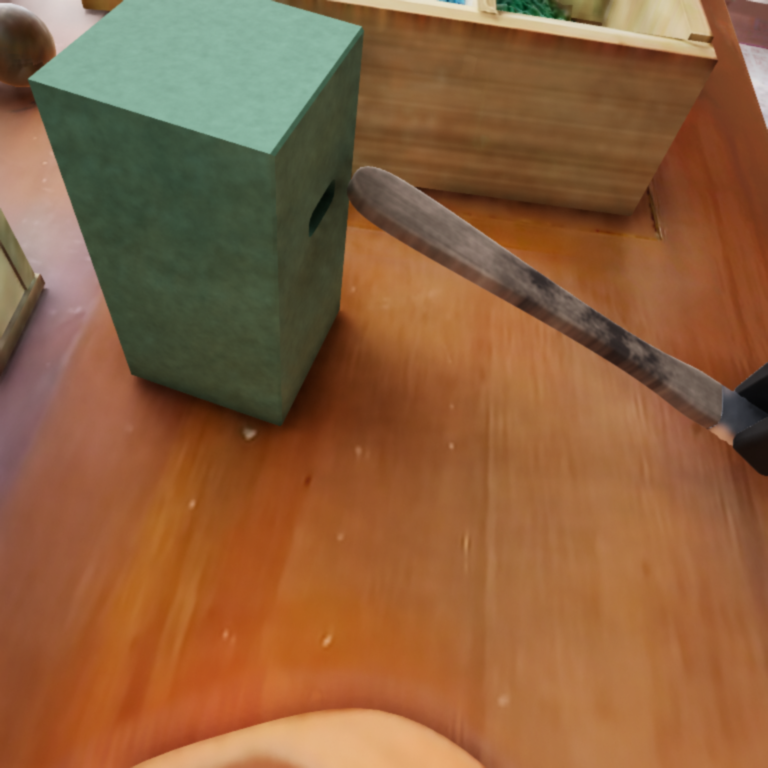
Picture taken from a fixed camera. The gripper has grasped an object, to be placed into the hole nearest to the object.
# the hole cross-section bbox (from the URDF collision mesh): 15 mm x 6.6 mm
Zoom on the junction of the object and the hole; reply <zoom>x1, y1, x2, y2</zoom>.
<zoom>200, 0, 600, 400</zoom>
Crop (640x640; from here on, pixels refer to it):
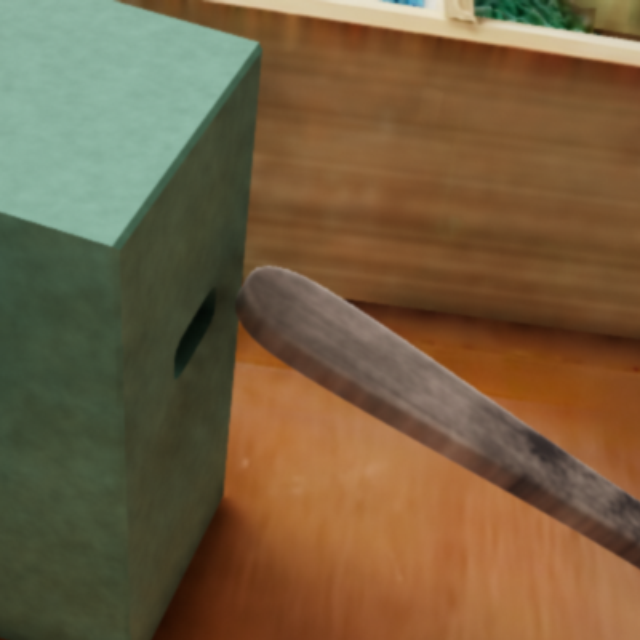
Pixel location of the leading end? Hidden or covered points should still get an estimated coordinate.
(242, 285)
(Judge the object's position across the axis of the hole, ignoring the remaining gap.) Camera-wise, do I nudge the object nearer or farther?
nearer
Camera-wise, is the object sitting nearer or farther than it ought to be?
farther
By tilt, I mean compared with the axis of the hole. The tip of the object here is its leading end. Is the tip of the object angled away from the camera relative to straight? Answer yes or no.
no
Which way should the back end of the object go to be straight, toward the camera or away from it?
Toward the camera, by 14°.
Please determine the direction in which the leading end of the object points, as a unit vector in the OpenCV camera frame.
[-0.85, -0.48, -0.20]
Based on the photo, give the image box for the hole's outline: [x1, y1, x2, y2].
[173, 286, 216, 379]
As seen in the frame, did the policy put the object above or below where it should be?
Above
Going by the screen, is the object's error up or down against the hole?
The error is up on the screen.
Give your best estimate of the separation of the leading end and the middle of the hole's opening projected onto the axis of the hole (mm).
3 mm
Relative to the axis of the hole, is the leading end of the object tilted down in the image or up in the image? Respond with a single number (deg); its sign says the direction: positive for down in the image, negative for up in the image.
-14
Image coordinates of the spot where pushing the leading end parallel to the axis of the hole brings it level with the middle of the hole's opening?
(219, 278)
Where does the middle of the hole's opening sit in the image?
(195, 332)
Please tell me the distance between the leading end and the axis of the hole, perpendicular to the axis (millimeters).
9 mm
